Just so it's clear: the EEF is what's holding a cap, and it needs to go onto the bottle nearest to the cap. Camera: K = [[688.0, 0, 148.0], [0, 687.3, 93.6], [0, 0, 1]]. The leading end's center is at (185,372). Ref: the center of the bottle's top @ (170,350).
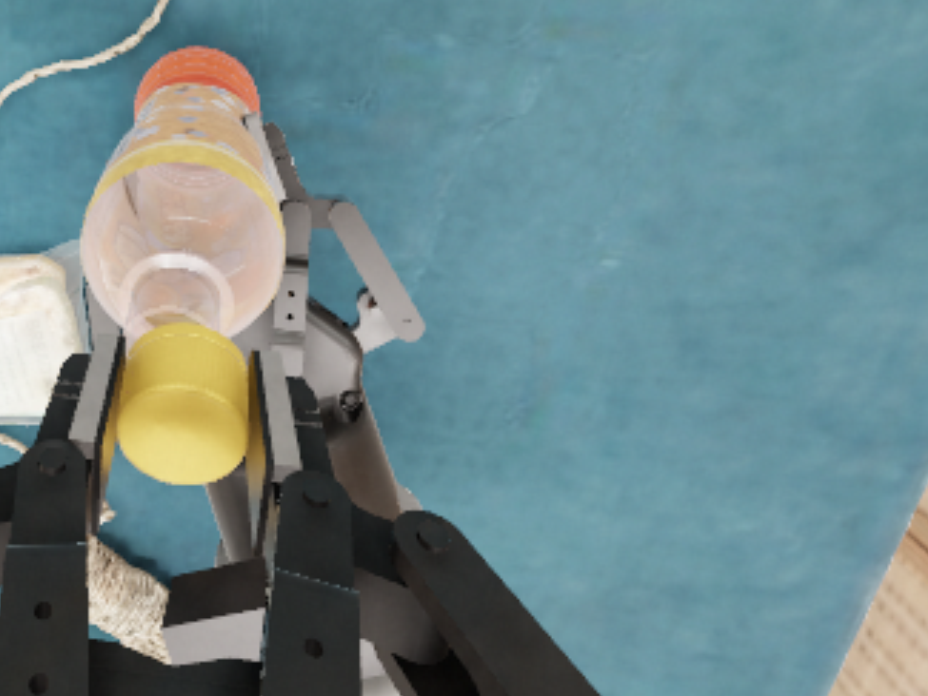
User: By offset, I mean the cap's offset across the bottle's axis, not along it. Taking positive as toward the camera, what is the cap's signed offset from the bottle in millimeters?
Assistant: -4.0 mm
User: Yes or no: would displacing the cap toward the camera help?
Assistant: Yes
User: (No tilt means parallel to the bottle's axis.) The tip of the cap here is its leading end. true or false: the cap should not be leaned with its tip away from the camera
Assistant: false
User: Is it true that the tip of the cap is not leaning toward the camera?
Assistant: No
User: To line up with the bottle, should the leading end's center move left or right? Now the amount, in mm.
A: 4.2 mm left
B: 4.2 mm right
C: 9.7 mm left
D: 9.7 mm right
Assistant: A
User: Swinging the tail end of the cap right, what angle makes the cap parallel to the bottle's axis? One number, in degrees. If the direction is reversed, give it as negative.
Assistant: 0.2
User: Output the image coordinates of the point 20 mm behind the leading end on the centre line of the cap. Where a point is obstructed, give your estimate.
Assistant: (181,439)
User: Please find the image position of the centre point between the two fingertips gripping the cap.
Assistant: (184,392)
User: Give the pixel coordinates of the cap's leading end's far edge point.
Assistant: (181,418)
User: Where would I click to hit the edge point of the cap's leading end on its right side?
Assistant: (247,379)
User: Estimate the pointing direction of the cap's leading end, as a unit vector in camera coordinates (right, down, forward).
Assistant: [0.10, -0.36, 0.93]
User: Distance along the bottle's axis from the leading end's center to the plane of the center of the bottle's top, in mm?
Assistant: 2.9 mm
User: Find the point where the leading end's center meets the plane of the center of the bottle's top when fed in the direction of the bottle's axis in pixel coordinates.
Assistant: (186,365)
